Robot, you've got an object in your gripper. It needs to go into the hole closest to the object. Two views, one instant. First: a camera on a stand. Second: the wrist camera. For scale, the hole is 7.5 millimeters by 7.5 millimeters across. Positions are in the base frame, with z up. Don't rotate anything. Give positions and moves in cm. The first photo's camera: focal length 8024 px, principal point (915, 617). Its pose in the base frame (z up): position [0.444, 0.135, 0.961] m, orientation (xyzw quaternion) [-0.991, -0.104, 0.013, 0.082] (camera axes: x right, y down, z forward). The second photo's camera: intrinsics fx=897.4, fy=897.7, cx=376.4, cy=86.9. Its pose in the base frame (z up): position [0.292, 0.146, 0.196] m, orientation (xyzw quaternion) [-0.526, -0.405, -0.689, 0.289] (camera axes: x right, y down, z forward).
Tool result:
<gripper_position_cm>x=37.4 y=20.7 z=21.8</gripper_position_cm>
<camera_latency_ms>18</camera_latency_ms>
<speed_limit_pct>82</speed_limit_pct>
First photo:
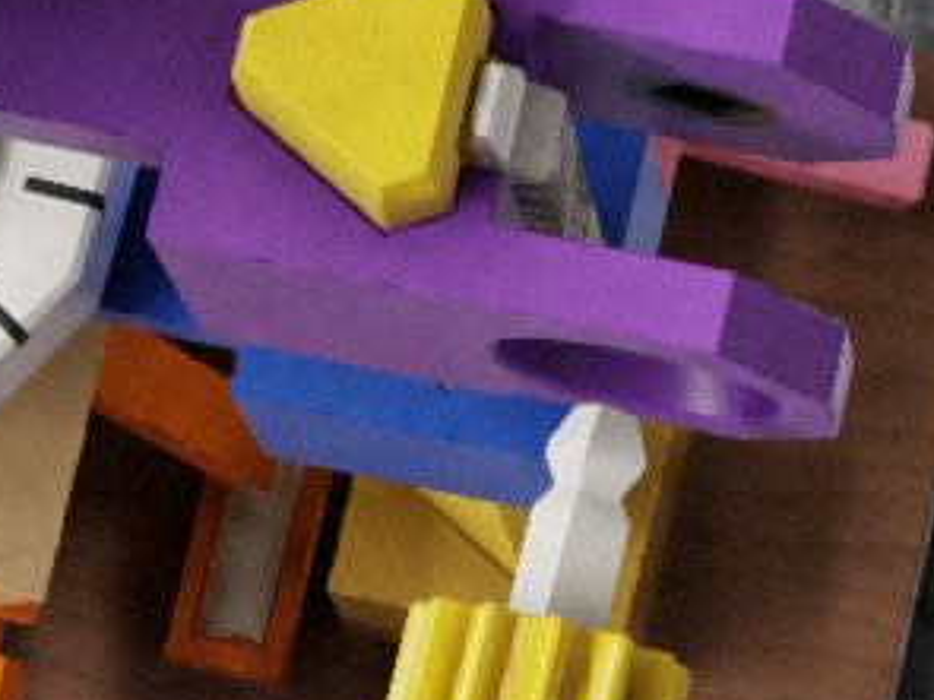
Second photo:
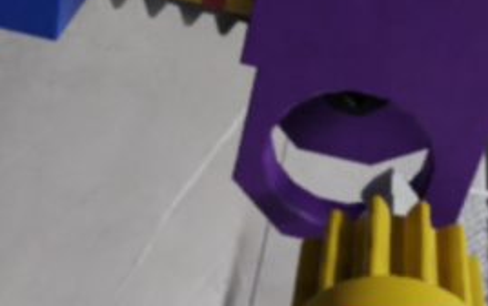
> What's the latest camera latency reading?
18 ms

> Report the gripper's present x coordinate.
37.4
